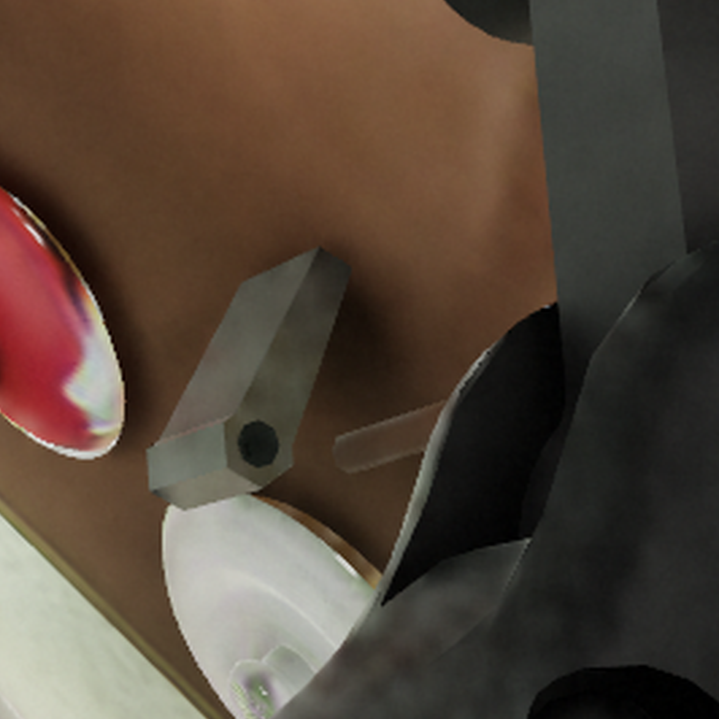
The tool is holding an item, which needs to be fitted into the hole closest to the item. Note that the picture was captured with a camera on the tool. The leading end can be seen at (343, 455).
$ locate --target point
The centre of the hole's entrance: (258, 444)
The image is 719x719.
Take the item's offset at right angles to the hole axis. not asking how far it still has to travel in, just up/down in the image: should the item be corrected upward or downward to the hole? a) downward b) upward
b
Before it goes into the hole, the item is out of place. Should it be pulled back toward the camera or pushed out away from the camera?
Pulled back
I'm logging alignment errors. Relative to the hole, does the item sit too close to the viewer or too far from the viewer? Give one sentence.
It sits too far from the viewer.
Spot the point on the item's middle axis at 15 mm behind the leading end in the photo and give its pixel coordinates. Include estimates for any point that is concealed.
(391, 439)
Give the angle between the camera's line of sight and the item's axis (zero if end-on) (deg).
31
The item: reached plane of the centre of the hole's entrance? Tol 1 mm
No
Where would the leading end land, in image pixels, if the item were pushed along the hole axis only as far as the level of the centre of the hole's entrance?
(293, 469)
